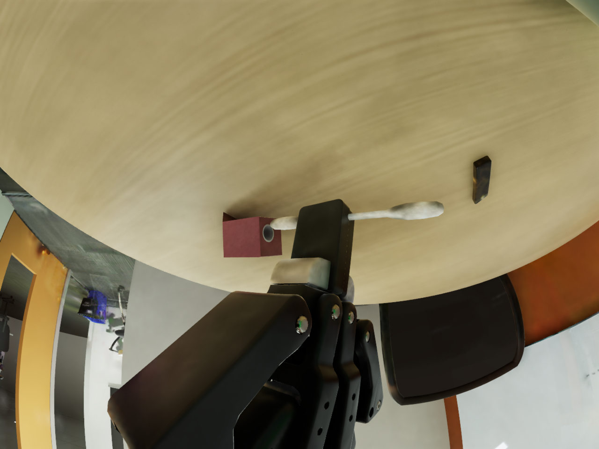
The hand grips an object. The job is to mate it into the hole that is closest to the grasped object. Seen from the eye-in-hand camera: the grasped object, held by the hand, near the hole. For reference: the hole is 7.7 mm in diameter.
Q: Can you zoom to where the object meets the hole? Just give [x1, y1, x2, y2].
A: [240, 160, 340, 260]
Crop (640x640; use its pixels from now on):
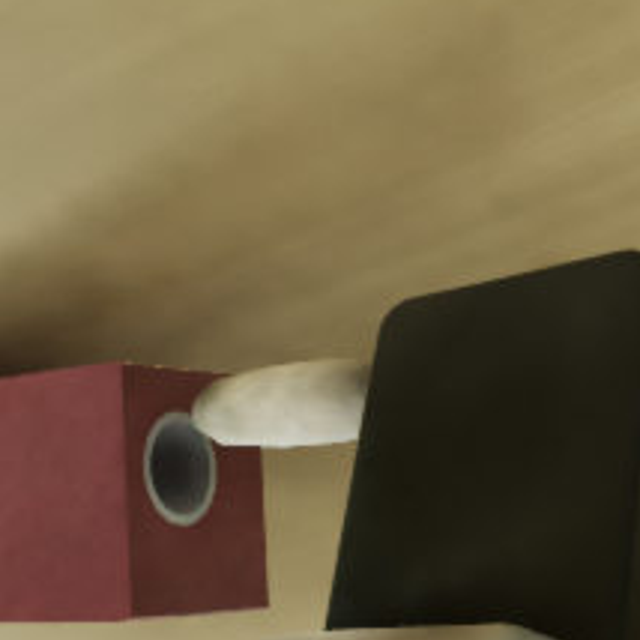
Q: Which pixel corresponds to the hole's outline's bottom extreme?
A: (186, 515)
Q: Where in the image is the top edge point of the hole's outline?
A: (176, 420)
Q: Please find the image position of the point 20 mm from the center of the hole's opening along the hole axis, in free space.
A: (386, 449)
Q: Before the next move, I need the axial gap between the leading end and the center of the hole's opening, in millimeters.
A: 5 mm
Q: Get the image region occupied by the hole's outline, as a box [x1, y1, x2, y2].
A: [150, 421, 210, 515]
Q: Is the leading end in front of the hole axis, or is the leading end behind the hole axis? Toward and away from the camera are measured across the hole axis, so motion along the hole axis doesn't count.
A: In front
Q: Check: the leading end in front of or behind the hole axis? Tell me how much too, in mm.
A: In front, 3 mm
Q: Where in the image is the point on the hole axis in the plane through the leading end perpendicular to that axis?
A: (227, 464)
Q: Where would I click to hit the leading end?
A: (202, 413)
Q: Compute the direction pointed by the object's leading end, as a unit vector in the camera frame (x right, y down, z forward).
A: [-0.78, 0.07, 0.62]
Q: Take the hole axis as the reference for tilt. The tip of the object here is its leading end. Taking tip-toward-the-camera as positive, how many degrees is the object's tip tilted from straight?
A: -6 degrees
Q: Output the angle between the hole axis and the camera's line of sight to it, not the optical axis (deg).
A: 51°
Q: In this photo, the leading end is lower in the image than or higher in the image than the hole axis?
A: Higher
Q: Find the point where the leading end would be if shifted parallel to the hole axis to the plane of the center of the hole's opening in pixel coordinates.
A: (156, 419)
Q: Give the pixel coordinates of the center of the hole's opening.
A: (181, 468)
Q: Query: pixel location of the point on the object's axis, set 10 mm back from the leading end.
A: (297, 404)
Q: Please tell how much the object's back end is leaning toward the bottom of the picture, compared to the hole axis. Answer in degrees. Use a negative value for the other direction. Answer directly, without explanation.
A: 1
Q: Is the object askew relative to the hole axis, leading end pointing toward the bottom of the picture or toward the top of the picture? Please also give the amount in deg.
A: Up, 1°
